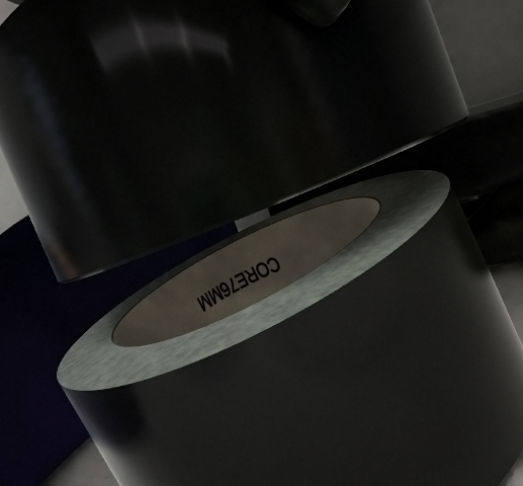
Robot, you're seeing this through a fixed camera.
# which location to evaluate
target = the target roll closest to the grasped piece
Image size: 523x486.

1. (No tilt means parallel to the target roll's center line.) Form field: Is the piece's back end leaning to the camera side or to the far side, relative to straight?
The back end leans 4° to the far side.
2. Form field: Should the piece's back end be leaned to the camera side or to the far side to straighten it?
The back end should be leaned 4° to the camera side.
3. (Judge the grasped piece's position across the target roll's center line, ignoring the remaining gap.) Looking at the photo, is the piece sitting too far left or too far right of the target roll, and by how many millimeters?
Too far right, 11 mm
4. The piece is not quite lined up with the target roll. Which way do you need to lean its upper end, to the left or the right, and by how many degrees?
To the left, 5°
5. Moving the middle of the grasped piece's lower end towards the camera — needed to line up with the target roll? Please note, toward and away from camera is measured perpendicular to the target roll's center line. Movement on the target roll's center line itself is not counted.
yes
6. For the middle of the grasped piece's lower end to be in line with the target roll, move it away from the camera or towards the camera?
towards
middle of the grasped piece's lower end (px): (252, 203)
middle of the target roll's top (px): (239, 263)
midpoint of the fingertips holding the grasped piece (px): (327, 15)
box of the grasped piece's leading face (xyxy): [59, 118, 470, 284]
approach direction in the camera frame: [0.47, 0.88, 0.13]
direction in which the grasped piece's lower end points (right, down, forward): [0.38, 0.92, 0.06]
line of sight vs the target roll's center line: 78°
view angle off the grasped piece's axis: 88°
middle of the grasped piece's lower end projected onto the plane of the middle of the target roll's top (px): (271, 241)
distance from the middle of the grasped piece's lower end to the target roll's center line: 13 mm
